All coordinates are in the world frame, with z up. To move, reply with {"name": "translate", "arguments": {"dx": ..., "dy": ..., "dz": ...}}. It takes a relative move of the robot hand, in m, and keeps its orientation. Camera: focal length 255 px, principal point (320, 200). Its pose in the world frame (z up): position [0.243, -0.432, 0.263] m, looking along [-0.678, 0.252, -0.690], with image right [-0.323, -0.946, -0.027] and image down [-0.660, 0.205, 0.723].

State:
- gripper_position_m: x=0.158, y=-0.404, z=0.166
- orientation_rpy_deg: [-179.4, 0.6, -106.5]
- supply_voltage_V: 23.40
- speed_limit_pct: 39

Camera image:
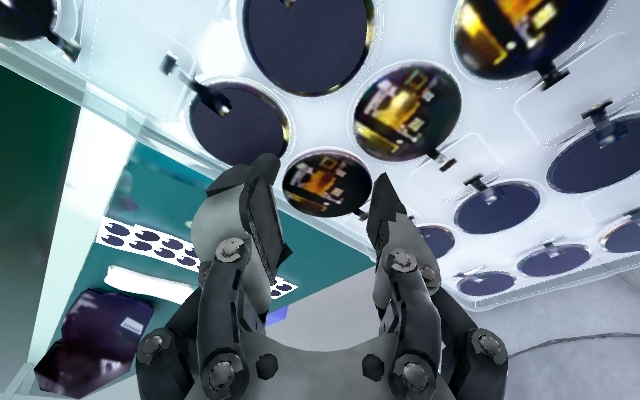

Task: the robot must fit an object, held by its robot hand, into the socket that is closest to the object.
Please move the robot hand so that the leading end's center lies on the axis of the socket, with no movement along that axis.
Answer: {"name": "translate", "arguments": {"dx": -0.006, "dy": 0.002, "dz": 0.000}}

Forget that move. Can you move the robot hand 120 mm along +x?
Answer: {"name": "translate", "arguments": {"dx": 0.120, "dy": 0.000, "dz": 0.000}}

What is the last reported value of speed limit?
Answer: 39%
